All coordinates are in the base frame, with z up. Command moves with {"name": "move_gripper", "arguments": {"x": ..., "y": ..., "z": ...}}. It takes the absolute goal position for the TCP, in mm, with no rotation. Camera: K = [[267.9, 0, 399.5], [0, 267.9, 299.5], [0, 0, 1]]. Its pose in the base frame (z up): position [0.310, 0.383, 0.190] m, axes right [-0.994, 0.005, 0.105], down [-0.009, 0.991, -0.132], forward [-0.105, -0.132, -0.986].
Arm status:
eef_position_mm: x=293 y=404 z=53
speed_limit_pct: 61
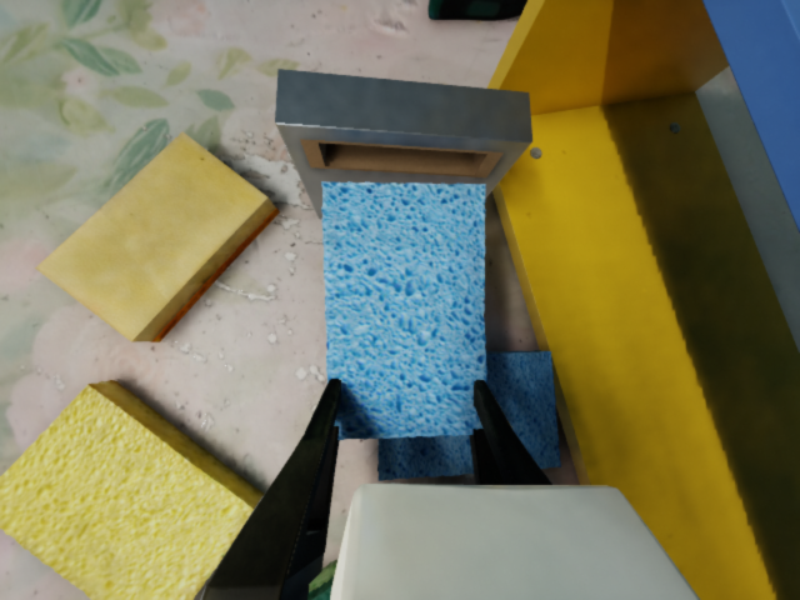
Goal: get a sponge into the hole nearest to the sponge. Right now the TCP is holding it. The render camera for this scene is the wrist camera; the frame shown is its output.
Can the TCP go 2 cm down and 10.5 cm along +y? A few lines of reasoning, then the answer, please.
Now at x=293 y=404 z=53
Move by x=0 y=105 z=-20
x: 293 + 0 = 293
y: 404 + 105 = 509
z: 53 - 20 = 33
So: {"name": "move_gripper", "arguments": {"x": 293, "y": 509, "z": 33}}

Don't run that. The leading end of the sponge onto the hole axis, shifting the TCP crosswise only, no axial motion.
{"name": "move_gripper", "arguments": {"x": 293, "y": 404, "z": 57}}
